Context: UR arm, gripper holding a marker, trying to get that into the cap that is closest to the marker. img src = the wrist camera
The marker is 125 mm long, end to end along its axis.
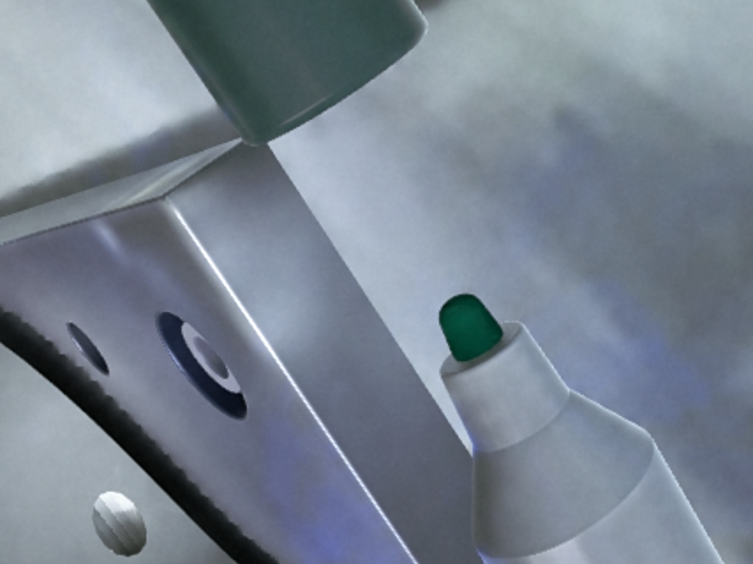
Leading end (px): (452, 298)
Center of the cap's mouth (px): (339, 86)
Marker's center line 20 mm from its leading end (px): (587, 533)
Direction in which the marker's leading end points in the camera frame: [-0.49, -0.87, -0.07]
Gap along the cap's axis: 16.1 mm
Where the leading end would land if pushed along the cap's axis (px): (328, 113)
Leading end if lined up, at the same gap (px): (449, 252)
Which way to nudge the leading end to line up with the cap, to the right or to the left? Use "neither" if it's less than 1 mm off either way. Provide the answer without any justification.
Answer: Right
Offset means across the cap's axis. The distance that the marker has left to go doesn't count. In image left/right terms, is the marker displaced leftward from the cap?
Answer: Yes
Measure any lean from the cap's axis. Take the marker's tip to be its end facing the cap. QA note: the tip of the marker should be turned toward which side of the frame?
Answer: Left
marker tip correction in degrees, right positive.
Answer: -4
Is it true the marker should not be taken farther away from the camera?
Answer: No
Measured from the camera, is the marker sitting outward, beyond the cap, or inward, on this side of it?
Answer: Inward
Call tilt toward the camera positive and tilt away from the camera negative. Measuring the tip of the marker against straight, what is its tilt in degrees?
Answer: -5°
